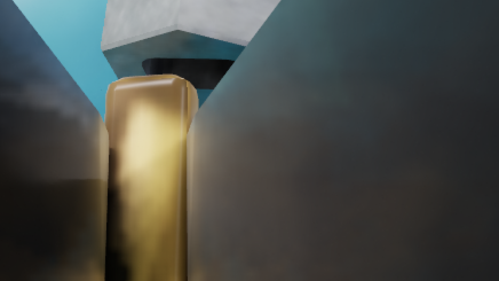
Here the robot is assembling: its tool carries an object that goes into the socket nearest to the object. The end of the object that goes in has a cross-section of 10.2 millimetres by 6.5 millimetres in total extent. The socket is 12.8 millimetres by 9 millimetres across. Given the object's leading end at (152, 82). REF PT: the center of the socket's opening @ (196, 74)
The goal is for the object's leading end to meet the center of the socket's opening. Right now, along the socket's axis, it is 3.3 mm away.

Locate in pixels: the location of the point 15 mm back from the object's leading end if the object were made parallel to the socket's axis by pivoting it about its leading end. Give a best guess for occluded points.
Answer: (137, 210)
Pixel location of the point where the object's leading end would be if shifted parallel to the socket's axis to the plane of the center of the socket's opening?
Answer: (155, 56)
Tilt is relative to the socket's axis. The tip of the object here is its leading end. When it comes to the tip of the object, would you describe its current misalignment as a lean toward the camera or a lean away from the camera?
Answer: Toward
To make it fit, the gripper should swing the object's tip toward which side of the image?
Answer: Right
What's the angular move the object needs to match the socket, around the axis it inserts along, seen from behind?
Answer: 5 degrees clockwise
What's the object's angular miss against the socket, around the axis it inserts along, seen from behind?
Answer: 5 degrees counterclockwise
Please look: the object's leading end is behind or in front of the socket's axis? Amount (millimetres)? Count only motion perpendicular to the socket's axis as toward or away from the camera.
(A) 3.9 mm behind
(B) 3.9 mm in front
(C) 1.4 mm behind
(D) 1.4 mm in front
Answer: B
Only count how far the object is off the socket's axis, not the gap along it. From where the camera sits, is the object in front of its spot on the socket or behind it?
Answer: in front
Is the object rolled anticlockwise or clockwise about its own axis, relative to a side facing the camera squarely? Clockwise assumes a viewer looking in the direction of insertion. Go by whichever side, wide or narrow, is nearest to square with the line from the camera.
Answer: Anticlockwise
